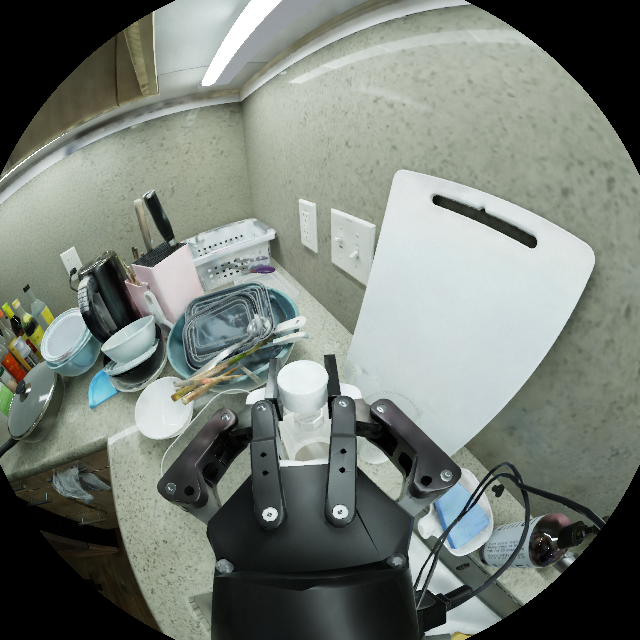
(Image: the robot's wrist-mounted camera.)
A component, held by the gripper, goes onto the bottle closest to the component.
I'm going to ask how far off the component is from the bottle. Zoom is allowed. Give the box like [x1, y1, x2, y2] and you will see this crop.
[240, 340, 370, 470]
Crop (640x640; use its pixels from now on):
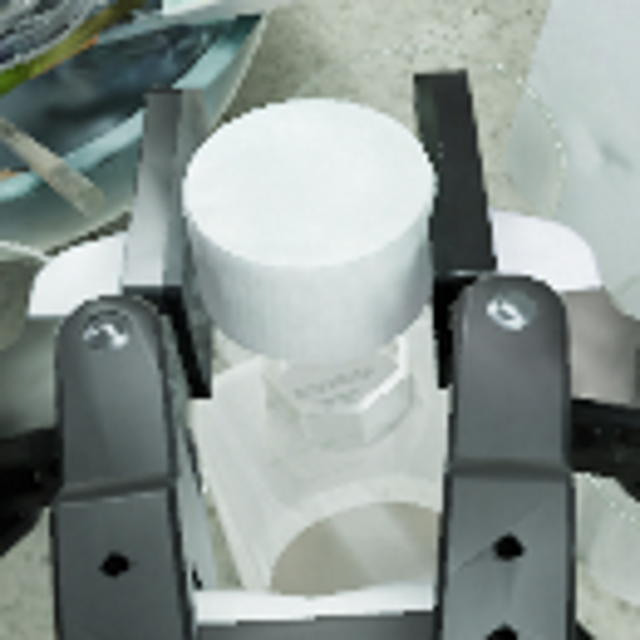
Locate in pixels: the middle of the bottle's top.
(334, 347)
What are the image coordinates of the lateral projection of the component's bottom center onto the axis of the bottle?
(311, 202)
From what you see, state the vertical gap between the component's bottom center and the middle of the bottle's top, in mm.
42.9
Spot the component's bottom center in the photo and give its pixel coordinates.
(316, 272)
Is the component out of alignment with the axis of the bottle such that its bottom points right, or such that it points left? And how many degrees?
2° left
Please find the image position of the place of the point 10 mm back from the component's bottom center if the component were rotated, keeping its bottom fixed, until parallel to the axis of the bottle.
(310, 230)
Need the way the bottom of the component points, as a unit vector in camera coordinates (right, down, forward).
[0.03, 0.87, 0.50]
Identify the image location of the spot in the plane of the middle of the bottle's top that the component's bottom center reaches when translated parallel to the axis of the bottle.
(339, 407)
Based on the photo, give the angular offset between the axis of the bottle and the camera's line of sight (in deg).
27
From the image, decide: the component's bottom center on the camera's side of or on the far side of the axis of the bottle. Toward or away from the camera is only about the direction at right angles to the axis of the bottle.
Camera's side
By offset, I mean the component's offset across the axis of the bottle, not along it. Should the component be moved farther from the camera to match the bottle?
Yes
